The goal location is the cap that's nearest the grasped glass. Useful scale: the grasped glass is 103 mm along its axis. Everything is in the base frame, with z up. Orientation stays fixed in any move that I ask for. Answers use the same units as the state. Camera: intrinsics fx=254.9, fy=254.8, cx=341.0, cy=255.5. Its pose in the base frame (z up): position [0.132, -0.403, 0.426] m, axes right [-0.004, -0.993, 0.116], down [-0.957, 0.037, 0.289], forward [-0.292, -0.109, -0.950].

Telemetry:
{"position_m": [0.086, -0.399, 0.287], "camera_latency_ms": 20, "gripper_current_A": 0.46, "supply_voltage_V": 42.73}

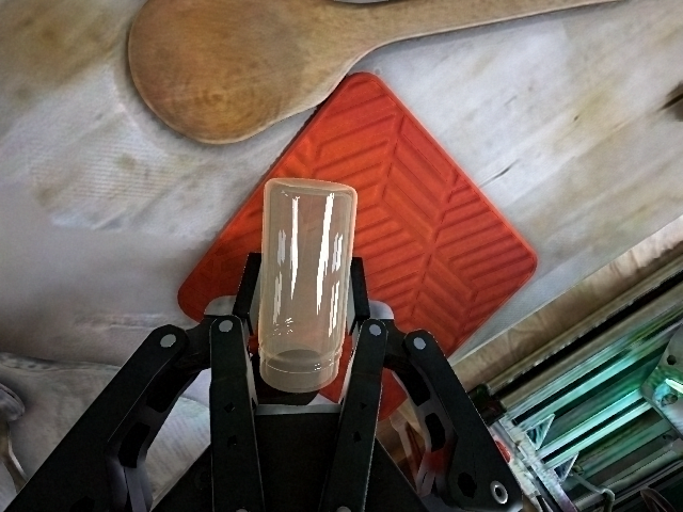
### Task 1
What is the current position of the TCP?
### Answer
[0.086, -0.399, 0.287]
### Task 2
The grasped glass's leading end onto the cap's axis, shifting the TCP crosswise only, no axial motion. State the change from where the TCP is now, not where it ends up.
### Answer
[0.000, 0.012, -0.010]
